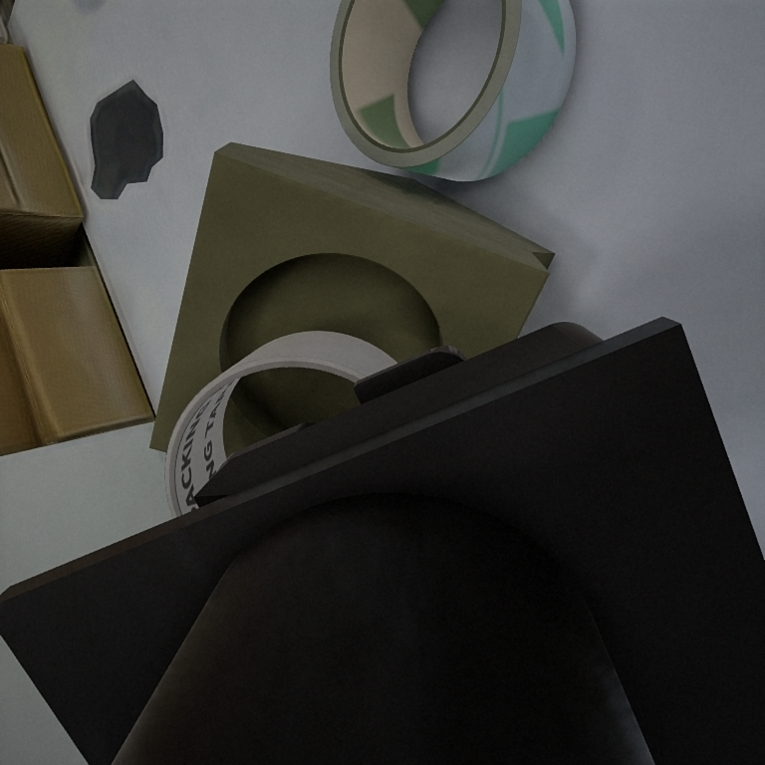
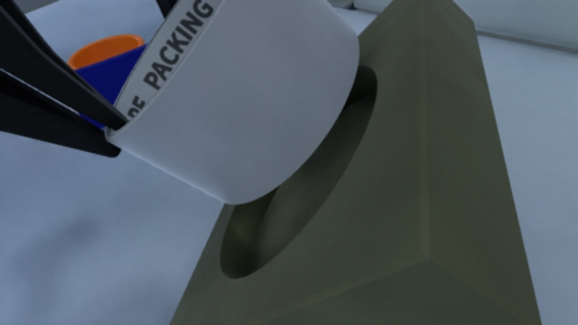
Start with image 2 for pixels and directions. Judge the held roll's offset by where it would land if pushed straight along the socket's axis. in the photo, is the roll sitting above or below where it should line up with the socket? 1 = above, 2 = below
1
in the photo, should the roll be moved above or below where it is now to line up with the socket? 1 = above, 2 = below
2
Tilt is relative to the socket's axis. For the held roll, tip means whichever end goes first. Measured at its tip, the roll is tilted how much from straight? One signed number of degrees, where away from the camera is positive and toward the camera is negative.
+15°
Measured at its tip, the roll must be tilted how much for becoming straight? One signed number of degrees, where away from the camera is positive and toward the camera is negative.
-15°
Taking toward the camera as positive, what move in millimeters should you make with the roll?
22.9 mm
